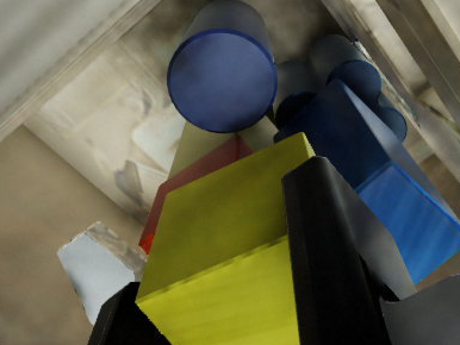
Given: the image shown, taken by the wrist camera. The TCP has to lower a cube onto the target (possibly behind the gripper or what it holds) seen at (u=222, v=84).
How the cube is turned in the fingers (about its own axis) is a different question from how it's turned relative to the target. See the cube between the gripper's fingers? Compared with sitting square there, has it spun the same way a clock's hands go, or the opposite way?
It has spun the same way as a clock's hands, by 12°.
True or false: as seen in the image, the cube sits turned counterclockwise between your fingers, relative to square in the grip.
False
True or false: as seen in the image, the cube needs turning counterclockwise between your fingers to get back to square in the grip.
True
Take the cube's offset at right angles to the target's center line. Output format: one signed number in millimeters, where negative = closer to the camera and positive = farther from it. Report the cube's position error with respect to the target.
16
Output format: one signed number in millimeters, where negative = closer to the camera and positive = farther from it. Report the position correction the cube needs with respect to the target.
-16
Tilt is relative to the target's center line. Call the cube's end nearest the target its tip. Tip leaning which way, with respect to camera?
Toward the camera.
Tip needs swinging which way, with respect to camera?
Away from the camera.
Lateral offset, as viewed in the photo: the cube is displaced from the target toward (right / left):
Right
